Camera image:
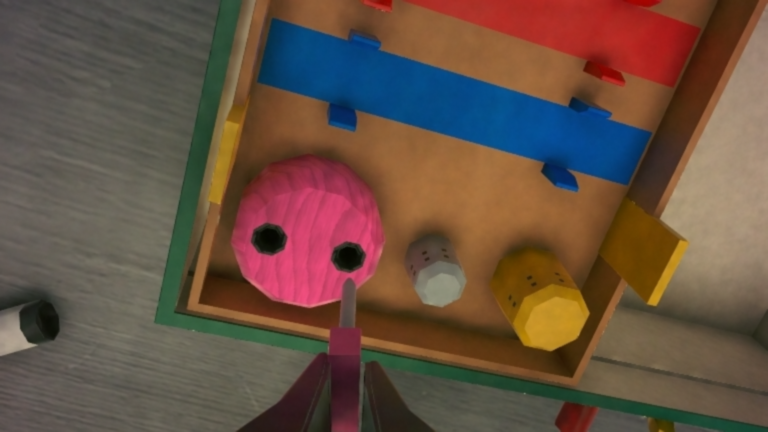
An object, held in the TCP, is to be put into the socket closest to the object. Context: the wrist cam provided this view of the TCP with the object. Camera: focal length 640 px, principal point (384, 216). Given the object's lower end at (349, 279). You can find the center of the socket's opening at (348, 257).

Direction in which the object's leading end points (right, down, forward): [-0.02, -0.44, 0.90]
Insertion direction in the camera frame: [-0.11, -0.39, 0.91]
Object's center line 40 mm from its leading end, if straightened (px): (360, 363)
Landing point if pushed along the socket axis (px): (347, 264)
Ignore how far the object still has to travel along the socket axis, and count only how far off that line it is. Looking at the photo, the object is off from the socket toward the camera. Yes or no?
No
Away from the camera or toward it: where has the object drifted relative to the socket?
Away from it
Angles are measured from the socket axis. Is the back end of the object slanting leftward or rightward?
It slants leftward.
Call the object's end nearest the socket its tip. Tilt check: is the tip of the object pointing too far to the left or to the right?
right
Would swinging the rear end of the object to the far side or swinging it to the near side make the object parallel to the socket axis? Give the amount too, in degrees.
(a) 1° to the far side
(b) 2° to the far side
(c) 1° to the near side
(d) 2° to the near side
d
